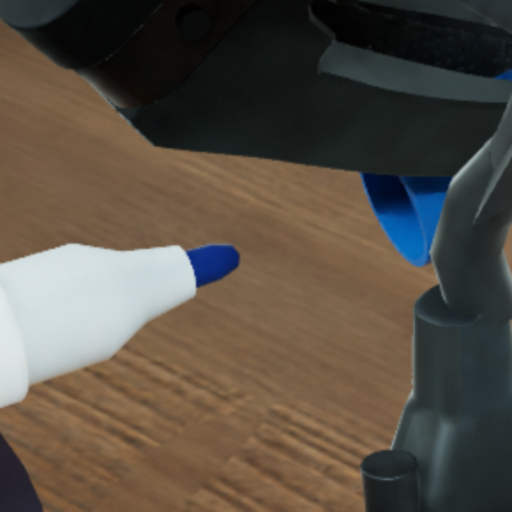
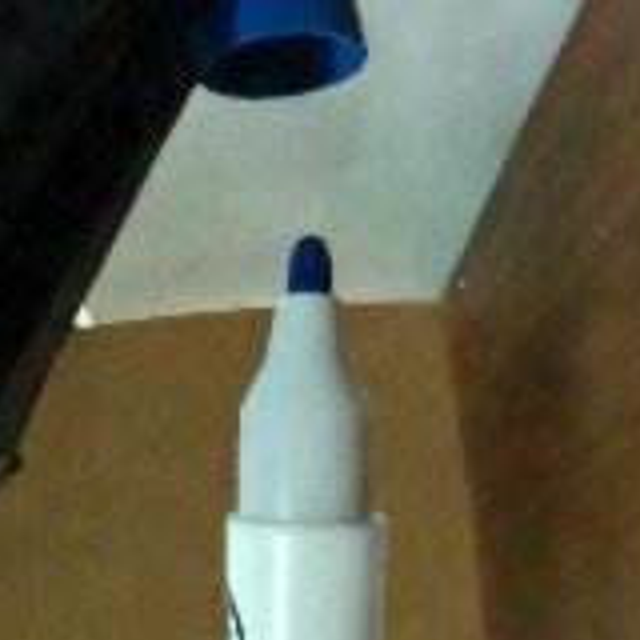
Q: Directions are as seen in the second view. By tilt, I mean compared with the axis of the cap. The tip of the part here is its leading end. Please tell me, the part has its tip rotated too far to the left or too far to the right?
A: Too far to the right.

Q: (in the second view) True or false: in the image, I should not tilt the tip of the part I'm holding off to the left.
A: False

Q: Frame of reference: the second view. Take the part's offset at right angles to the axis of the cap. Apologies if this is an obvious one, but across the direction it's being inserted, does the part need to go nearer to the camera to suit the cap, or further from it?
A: nearer

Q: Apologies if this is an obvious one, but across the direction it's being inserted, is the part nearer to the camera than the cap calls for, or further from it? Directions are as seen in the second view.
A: further
